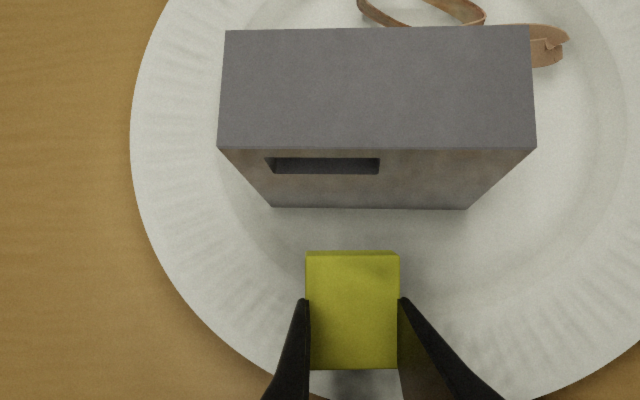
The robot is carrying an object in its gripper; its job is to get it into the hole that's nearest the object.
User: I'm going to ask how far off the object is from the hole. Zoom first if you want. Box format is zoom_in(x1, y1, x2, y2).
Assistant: zoom_in(150, 30, 520, 400)
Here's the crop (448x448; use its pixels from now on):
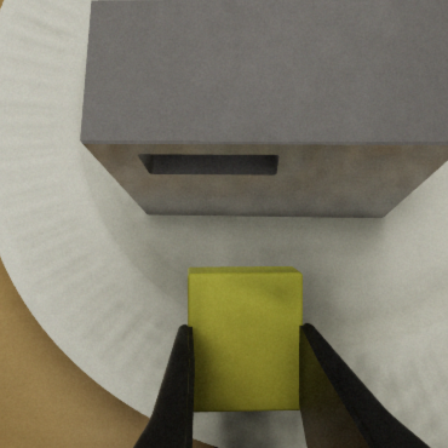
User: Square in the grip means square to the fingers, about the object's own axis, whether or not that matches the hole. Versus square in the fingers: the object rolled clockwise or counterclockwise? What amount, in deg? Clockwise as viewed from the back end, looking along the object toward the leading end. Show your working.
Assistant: Across its leading end, its midline runs from [187, 269] to [298, 269]
Square in the fingers, that would run from [187, 270] to [298, 268]
So it's rolled about 0°
Answer: 0°
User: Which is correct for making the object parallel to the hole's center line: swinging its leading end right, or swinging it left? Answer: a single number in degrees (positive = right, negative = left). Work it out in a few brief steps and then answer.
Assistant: Leading end at [243, 269]
30 mm back along its center line: [243, 395]
If it were straight, that would be at [241, 402]
The difference has a component of 3.2 px right
At about 4.33 px/mm, that's 3.2 / 4.33 = 0.7 mm
Its back end leans asin(0.7 / 30) = 1° that way, so its leading end points left
Answer: 1
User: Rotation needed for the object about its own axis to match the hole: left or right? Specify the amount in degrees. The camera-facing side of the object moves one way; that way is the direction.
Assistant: left, 7°
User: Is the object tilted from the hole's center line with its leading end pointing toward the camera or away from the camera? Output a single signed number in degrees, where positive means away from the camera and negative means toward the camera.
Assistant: -14
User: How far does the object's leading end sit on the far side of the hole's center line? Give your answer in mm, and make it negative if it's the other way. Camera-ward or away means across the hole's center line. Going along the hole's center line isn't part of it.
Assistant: 6.3
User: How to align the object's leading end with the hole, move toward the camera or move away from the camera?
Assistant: toward
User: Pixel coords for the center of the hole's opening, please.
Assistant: [210, 165]
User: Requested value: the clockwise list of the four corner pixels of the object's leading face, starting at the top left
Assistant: [187, 266], [293, 265], [303, 272], [187, 273]
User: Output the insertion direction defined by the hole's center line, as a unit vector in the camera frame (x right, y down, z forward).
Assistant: [0.03, -0.98, 0.21]
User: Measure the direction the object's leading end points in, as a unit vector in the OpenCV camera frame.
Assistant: [0.00, -1.00, -0.03]
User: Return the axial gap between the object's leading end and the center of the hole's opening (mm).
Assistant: 23.6 mm
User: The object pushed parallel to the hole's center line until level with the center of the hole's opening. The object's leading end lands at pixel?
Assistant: [244, 173]
